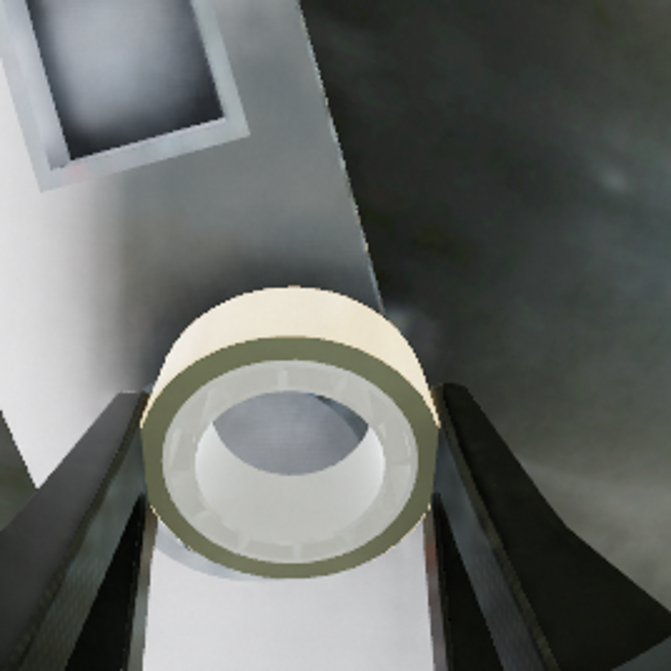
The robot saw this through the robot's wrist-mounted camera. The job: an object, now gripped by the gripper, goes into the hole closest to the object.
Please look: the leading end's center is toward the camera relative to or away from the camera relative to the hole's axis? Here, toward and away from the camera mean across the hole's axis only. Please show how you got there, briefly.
Leading end at (291, 410), hole at (248, 481)
Gap along the axis ≈ 9.8 mm
Pushed straight in, it lands at (293, 382)
Its miss has a component of 102.9 px toward the camera
Scale that way ≈ 4.76 px/mm
Offset = 102.9 / 4.76 = 21.6 mm
=> toward

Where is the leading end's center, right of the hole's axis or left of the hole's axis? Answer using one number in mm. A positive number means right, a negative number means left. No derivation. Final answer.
5.8

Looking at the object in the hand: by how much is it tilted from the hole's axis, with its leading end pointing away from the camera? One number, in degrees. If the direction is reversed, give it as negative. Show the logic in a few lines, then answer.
Leading end at (291, 410)
10 mm back along its center line: (290, 443)
If it were straight, that would be at (289, 443)
The difference has a component of 0.3 px away from the camera
At about 5.74 px/mm, that's 0.3 / 5.74 = 0.1 mm
Its back end leans asin(0.1 / 10) = 1° that way, so its leading end points toward the camera
=> -1

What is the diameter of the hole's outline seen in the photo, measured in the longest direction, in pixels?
237 px

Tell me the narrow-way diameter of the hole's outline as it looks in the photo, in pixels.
186 px

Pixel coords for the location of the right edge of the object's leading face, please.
(424, 418)

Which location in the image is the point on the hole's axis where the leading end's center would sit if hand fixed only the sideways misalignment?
(243, 512)
